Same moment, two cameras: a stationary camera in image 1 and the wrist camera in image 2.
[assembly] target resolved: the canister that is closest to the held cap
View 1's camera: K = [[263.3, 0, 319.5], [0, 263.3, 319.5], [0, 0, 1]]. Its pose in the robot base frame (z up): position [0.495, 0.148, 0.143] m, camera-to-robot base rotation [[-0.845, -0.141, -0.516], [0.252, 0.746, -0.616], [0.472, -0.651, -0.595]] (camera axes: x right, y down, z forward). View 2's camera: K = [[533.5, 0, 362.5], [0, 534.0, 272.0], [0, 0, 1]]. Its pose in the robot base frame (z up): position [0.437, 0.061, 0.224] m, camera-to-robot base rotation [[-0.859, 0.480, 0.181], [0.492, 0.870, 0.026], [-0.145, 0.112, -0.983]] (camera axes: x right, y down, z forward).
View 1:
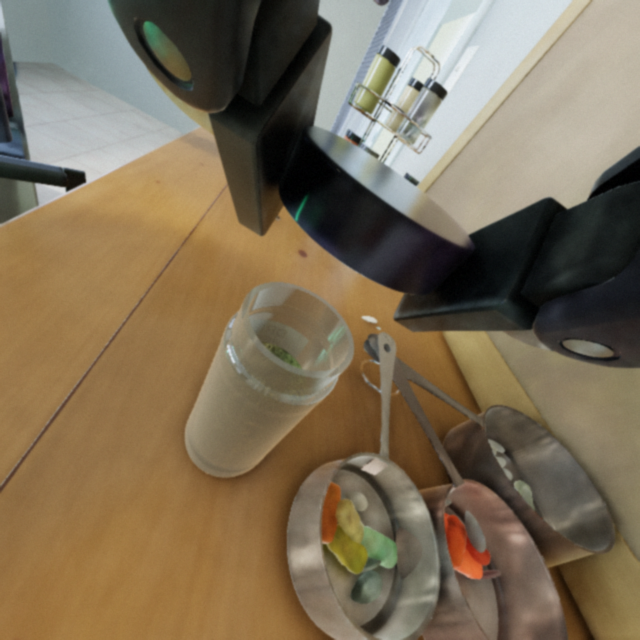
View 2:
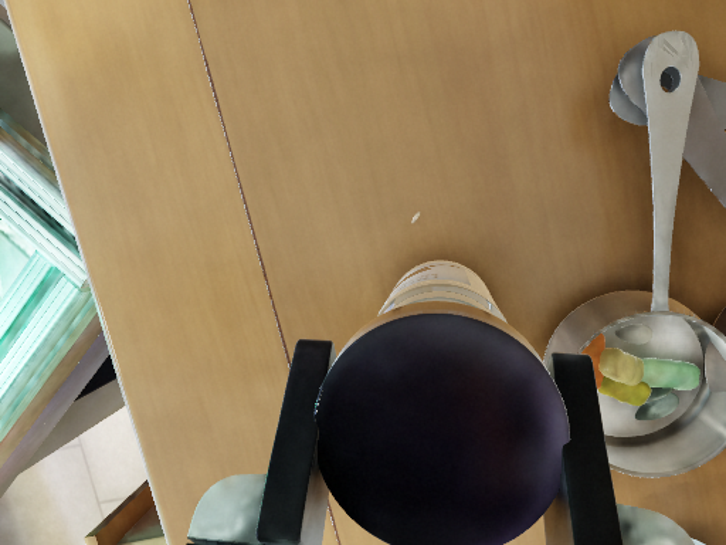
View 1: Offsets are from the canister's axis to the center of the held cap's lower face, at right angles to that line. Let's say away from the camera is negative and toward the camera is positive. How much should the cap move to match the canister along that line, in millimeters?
+1.8 mm
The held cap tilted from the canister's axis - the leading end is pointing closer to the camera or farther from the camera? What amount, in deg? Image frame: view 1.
farther, 1°
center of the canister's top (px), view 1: (302, 324)
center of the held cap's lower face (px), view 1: (362, 230)
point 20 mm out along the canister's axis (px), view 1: (334, 276)
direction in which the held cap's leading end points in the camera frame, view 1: [-0.47, 0.64, 0.61]
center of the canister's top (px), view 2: (439, 371)
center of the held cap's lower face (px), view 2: (437, 413)
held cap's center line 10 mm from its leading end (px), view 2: (437, 435)
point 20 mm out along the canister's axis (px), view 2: (439, 398)
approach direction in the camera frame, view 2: [0.14, -0.11, 0.98]
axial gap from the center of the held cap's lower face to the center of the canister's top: 33.6 mm
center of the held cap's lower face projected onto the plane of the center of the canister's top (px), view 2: (438, 364)
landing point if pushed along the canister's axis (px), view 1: (303, 320)
